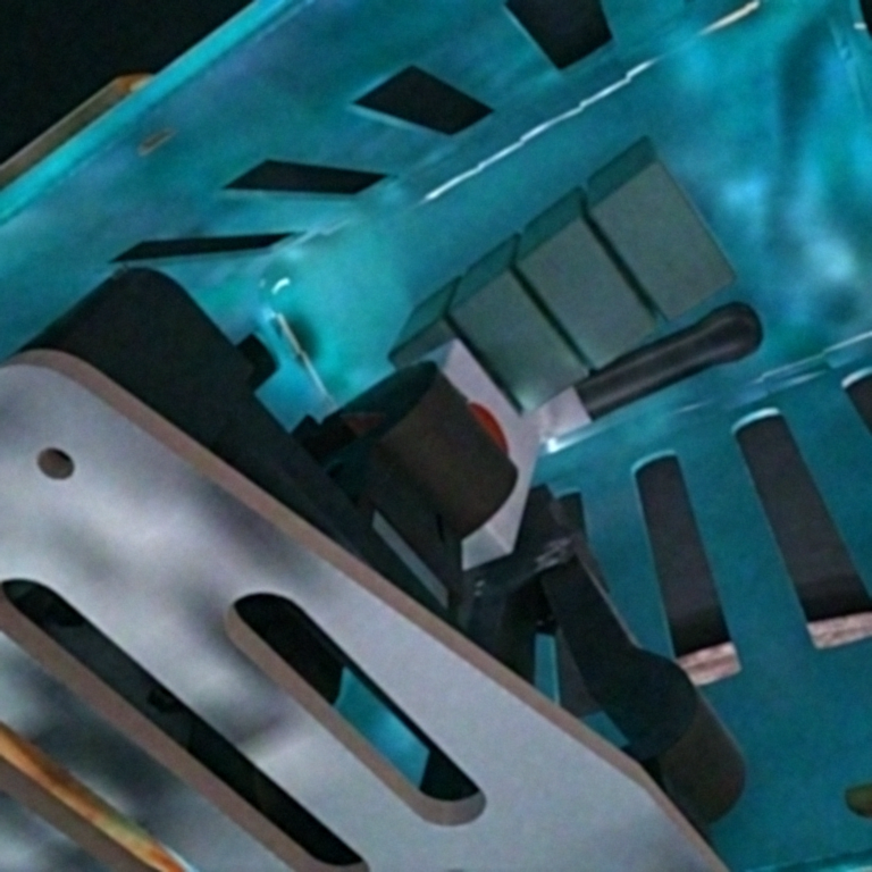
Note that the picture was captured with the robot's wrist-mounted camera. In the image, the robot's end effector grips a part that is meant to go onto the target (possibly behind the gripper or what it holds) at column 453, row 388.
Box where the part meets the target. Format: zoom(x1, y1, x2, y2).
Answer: zoom(350, 180, 640, 470)
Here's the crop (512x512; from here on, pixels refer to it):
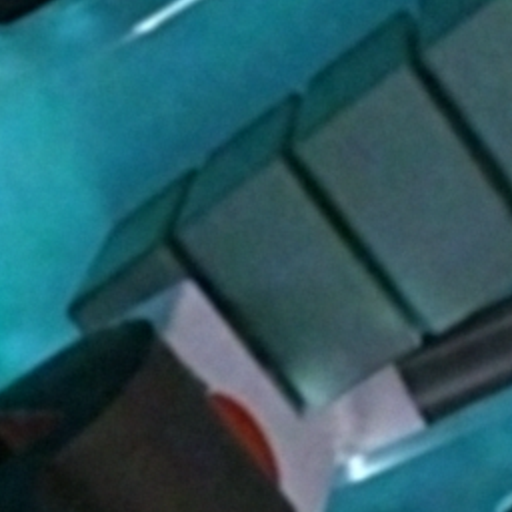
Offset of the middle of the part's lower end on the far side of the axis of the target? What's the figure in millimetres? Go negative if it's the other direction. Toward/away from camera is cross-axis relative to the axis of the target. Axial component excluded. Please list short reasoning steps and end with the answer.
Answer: Leading end at [209, 401], target at [183, 367]
Gap along the axis ≈ 16.6 mm
Pushed straight on, it lands at [222, 353]
Its miss has a component of 25.4 px towards the camera
Scale that way ≈ 6.02 px/mm
Offset = 25.4 / 6.02 = 4.2 mm
Final answer: -4.2
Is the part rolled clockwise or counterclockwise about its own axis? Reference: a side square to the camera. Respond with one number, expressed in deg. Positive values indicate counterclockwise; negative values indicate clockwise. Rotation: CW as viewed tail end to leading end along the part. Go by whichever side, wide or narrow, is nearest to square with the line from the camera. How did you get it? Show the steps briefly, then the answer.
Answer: Across its leading end, its midline runs from [132, 307] to [280, 490]
Square to the camera, that would run from [92, 355] to [325, 448]
So it's rolled about 35° clockwise
Final answer: -35
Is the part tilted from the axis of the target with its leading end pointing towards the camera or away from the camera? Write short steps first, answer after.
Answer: If it were straight, the part would be seen about 27° from end-on
It's seen about 37° from end-on
Its tail end leans 37 - 27 = 10° away from the camera, so its leading end points towards the camera
Final answer: towards
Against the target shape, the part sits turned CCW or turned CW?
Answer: CW
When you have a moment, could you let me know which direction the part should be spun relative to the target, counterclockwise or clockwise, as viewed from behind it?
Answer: Counterclockwise
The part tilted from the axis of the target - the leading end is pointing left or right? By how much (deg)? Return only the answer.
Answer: right, 3°
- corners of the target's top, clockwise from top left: [59, 313], [159, 239], [306, 421], [205, 485]
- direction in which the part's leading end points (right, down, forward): [0.25, -0.59, 0.77]
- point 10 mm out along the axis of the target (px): [173, 396]
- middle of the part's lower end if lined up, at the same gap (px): [166, 416]
